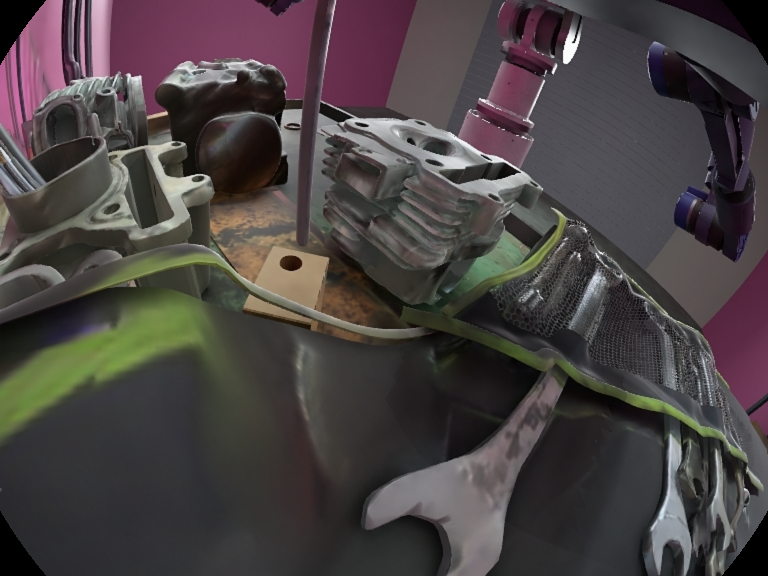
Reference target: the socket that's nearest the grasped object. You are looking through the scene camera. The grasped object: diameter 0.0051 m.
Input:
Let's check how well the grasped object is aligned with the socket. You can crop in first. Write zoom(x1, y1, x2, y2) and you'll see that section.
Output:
zoom(240, 180, 420, 360)
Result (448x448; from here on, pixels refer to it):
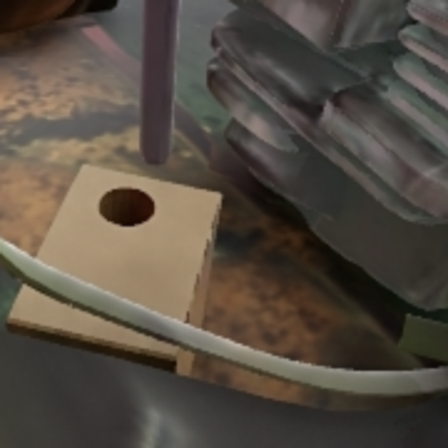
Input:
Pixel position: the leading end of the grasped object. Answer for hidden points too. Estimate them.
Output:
(155,156)
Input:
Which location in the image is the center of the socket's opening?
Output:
(126,206)
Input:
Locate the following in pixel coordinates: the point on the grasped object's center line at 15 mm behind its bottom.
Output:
(157,80)
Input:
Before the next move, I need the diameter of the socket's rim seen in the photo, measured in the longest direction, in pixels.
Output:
57
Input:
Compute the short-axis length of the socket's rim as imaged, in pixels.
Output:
39
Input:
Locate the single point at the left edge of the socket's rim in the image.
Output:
(98,204)
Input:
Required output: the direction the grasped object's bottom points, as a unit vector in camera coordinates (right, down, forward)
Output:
[-0.20, 0.63, 0.75]
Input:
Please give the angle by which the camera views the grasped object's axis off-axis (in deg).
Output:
47.4
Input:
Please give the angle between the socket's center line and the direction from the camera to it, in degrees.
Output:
48.1
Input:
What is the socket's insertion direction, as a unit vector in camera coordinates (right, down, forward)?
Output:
[-0.25, 0.69, 0.68]
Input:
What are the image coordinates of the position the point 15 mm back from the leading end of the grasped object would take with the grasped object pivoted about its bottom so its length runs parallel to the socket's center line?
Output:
(164,76)
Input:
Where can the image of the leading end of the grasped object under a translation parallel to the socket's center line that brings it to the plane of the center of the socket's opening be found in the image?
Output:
(147,256)
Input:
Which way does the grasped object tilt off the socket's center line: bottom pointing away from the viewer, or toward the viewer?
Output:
away
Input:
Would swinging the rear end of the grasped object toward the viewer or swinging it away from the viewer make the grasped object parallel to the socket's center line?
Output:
away
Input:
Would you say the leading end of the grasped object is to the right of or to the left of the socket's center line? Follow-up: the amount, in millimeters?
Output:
4 mm right
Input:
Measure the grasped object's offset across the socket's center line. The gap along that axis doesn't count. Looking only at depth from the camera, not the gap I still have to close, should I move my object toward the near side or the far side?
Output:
Toward the far side.
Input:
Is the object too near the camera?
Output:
Yes
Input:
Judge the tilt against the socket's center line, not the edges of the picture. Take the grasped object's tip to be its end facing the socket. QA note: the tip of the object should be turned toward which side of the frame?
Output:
Left
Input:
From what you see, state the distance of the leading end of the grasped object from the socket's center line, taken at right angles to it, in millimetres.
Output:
14
